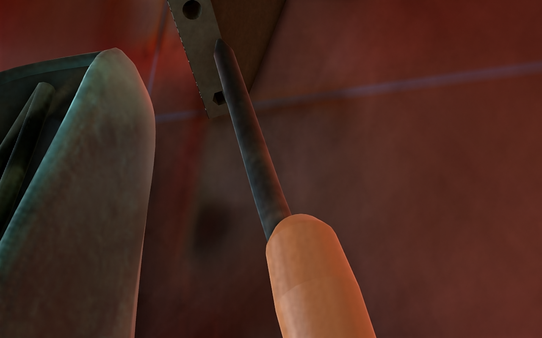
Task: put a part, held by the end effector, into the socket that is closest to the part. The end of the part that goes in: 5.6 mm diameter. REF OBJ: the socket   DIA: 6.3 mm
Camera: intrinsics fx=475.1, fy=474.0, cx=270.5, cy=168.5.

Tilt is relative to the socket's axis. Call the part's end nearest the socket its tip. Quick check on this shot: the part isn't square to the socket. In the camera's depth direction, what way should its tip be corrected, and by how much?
Away from the camera, 4°

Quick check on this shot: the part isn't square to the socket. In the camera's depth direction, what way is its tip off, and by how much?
Toward the camera, 4°

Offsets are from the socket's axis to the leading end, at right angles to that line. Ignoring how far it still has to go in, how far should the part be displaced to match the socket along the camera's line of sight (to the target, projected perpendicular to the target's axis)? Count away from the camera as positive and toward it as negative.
-4 mm

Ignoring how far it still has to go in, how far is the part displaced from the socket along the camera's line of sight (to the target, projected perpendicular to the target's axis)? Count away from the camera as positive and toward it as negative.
+4 mm

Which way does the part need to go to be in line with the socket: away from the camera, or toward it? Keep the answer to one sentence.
It needs to go toward the camera.

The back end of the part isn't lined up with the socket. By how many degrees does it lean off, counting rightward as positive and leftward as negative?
-5°

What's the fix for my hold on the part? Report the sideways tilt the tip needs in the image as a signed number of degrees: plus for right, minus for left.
-5°

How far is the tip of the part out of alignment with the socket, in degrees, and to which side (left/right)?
5 degrees, right

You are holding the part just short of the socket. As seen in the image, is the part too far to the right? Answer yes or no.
Yes
